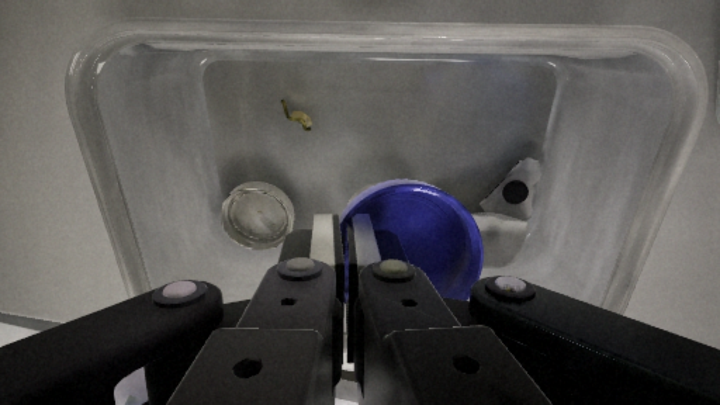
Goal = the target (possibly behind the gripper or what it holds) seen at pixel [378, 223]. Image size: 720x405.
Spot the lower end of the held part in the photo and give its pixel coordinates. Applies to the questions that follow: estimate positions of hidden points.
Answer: [400, 247]
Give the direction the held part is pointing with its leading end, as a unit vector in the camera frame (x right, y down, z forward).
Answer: [-0.07, -0.19, 0.98]
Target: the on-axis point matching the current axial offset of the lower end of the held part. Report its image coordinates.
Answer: [379, 243]
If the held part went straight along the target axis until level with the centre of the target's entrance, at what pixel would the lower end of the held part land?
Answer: [398, 228]
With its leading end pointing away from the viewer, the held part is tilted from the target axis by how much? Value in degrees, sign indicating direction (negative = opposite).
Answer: 17
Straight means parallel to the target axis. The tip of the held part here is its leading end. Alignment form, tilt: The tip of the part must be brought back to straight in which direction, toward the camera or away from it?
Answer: The tip must be brought back 17° toward the camera.
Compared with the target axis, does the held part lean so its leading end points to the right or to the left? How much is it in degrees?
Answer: 7° left
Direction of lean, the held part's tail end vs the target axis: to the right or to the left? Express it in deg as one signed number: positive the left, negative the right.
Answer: -7
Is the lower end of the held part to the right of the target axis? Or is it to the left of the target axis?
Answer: right
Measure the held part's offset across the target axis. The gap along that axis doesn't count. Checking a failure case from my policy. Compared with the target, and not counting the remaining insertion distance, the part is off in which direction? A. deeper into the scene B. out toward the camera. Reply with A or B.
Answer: A
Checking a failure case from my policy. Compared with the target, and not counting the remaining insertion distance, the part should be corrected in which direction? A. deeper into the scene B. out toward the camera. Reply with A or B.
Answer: B
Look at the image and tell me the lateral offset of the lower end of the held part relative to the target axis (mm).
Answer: 6.3
